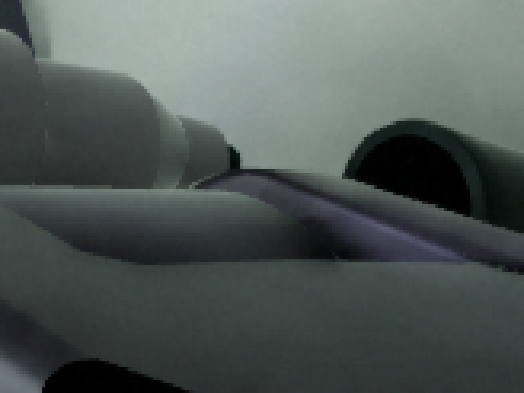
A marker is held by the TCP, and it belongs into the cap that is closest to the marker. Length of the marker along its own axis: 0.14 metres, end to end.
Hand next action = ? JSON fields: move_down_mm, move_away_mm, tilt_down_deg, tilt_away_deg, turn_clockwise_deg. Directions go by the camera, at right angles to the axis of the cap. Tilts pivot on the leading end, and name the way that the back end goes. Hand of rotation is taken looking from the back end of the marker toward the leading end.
{"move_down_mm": -0.5, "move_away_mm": -6.7, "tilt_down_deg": -5, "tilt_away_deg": 3, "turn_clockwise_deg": 0}

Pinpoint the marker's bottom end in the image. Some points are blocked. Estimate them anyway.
(233, 162)

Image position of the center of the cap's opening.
(407, 204)

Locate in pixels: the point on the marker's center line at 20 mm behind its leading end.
(76, 138)

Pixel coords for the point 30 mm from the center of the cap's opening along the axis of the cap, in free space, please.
(174, 140)

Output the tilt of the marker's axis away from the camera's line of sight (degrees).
44 deg

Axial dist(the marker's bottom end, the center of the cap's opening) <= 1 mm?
No

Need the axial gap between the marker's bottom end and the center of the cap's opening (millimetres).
16.6 mm

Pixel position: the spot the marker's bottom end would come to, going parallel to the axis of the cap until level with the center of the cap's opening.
(353, 194)
